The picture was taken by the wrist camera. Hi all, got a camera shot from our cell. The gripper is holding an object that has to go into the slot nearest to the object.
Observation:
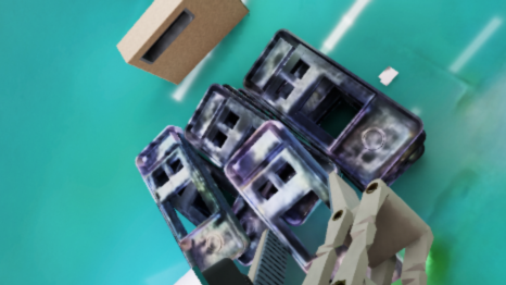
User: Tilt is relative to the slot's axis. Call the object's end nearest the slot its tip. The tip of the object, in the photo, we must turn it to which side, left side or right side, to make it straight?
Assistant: right
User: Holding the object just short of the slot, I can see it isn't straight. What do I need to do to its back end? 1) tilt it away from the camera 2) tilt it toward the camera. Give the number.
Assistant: 2
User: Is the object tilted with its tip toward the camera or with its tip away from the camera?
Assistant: It's tilted 5° with its tip toward the camera.
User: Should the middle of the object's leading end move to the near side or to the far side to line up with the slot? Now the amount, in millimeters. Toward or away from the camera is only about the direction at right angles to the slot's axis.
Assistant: far side, 15.2 mm
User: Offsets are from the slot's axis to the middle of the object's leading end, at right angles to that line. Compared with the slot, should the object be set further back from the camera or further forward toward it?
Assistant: Further back
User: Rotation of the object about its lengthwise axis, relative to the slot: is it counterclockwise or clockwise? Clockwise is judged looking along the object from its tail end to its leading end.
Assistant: counterclockwise
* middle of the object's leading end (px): (247, 143)
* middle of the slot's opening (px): (167, 38)
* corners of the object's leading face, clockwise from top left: (267, 118), (273, 119), (230, 164), (222, 166)
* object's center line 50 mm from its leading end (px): (292, 195)
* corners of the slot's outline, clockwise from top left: (183, 10), (193, 18), (152, 62), (141, 57)
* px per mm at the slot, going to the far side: 0.9
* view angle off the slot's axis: 45 deg
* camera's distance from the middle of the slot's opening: 28.9 cm
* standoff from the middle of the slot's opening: 132.8 mm
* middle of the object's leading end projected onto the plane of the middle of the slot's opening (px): (165, 22)
